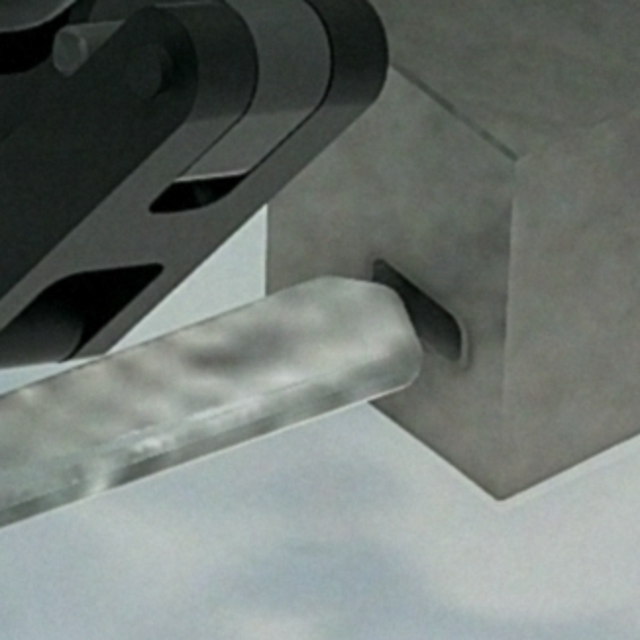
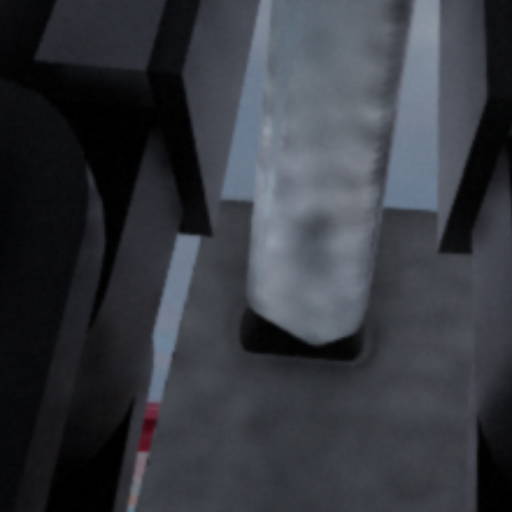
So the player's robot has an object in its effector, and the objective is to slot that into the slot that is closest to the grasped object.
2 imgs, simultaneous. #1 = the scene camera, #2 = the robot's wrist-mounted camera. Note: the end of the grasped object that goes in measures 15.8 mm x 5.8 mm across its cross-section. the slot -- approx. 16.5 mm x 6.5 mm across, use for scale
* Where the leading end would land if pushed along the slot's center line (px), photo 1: (414, 308)

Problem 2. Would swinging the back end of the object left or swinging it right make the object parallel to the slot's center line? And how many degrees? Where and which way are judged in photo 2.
Right, 0.4°
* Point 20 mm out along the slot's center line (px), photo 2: (314, 231)
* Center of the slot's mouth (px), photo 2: (302, 330)
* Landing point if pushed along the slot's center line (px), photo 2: (305, 330)
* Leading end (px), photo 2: (306, 322)
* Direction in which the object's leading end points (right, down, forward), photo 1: [0.78, -0.31, 0.54]
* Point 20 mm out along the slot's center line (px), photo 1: (273, 372)
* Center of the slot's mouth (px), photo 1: (416, 310)

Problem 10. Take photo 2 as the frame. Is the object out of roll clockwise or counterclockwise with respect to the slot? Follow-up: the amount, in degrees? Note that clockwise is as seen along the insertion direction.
Clockwise, 15.4°

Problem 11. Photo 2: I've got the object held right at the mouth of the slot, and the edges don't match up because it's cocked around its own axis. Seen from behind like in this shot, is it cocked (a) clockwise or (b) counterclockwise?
a
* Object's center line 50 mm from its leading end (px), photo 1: (41, 447)
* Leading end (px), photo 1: (403, 313)

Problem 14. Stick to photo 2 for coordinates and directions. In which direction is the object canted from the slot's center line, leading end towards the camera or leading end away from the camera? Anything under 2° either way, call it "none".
Away

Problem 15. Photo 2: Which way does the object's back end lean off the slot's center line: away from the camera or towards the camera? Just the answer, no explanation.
Towards
